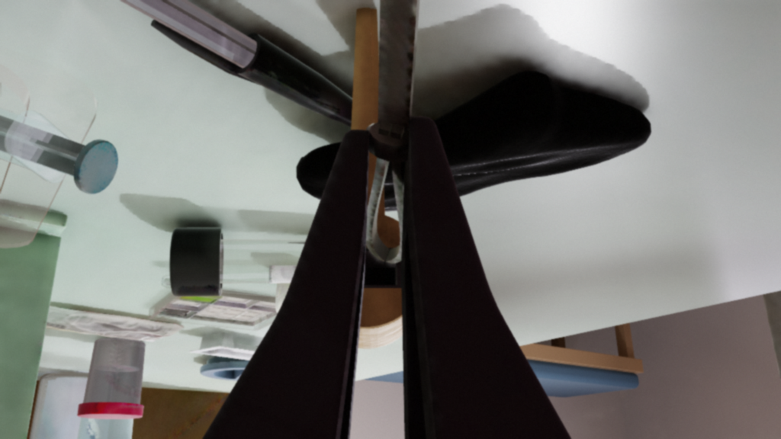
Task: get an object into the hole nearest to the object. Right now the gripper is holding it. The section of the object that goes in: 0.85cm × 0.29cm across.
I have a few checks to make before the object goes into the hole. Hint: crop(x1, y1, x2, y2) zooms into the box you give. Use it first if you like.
crop(280, 140, 470, 330)
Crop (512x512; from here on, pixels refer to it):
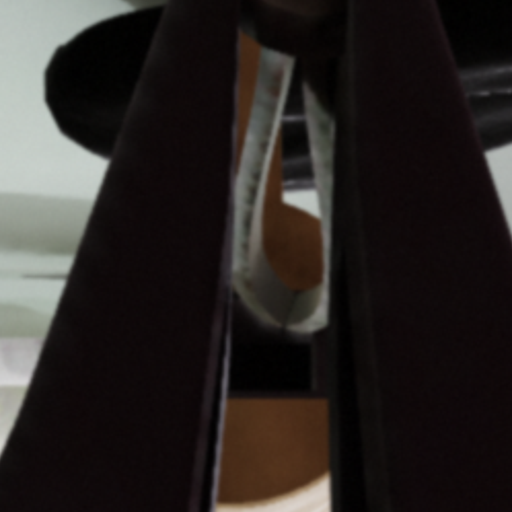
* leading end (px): x=289, y=310
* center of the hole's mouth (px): x=231, y=344
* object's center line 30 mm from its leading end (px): x=299, y=95
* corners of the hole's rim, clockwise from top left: x=148, y=299, x=315, y=298, x=316, y=390, x=146, y=391
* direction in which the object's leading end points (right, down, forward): [-0.02, 0.48, 0.88]
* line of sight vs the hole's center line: 17 deg
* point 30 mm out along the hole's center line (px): x=224, y=203
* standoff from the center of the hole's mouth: 0.0075 m
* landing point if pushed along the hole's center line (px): x=288, y=340
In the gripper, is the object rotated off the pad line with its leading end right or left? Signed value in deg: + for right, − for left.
1
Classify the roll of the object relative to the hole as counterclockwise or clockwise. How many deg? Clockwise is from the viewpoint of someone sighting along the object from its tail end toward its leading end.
clockwise, 19 deg
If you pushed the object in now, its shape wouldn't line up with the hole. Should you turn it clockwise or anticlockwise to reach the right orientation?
Turn it anticlockwise.
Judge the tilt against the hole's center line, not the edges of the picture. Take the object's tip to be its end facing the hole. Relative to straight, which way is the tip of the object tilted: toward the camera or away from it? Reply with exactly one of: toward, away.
toward
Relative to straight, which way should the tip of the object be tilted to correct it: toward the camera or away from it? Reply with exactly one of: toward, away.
away
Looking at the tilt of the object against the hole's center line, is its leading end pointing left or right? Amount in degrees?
0 deg
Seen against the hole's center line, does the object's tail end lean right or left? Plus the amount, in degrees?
0 deg
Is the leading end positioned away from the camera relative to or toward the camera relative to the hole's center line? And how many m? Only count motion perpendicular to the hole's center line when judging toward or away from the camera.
away, 0.0003 m
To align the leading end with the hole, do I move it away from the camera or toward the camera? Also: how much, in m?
toward, 0.0003 m
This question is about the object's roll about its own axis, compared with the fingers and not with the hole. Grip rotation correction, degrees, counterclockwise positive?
+17°
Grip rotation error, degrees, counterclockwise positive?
-17°
